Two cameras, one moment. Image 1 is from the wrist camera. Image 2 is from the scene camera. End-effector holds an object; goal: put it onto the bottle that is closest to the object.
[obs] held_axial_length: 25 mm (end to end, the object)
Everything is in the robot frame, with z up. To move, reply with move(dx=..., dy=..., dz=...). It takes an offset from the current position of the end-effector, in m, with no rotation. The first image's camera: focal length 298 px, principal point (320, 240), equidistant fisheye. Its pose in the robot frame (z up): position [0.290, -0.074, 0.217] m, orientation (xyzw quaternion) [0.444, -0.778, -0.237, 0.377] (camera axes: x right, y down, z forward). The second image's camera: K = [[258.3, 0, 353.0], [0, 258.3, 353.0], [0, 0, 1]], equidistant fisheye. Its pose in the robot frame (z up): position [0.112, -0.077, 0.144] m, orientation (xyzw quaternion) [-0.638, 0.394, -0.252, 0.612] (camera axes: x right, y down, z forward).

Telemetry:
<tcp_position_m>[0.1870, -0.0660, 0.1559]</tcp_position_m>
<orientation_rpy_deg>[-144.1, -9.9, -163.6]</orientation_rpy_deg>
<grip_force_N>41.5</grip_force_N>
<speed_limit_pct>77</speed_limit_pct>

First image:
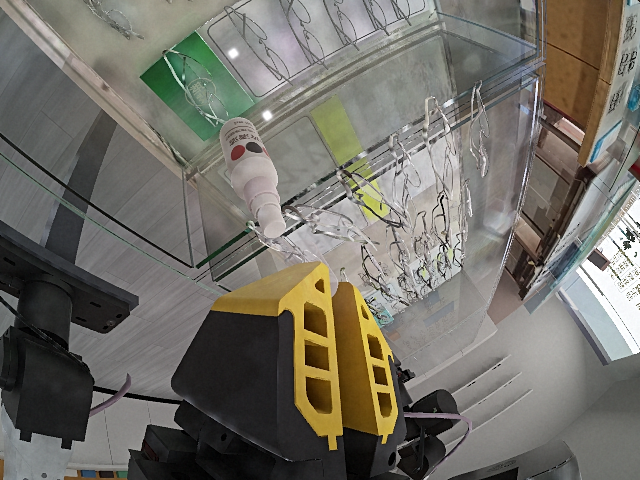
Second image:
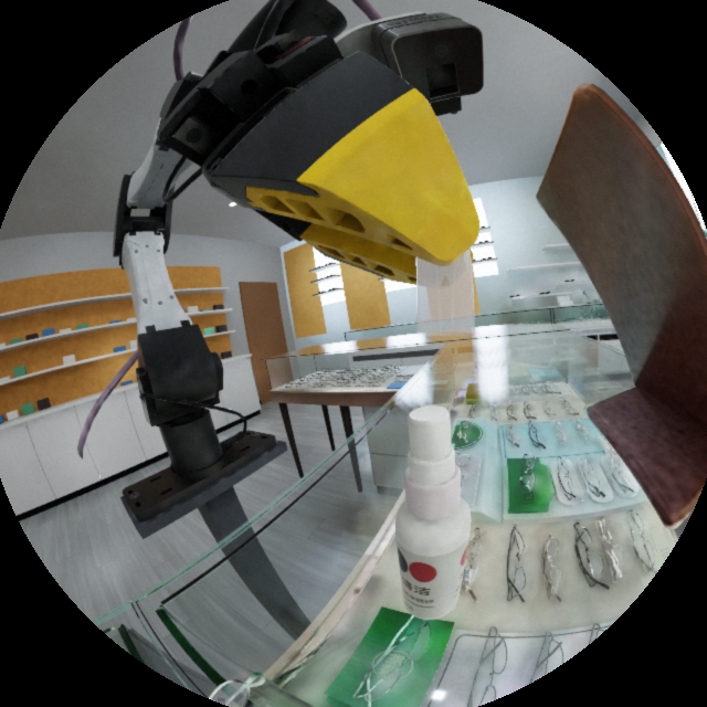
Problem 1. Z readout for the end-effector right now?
0.1559 m
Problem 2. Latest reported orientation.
[-144.1, -9.9, -163.6]
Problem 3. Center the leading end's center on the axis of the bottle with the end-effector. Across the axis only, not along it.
move(dx=-0.0013, dy=0.0071, dz=0.0000)
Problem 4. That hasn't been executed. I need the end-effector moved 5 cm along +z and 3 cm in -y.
move(dx=0.0000, dy=-0.0300, dz=0.0500)
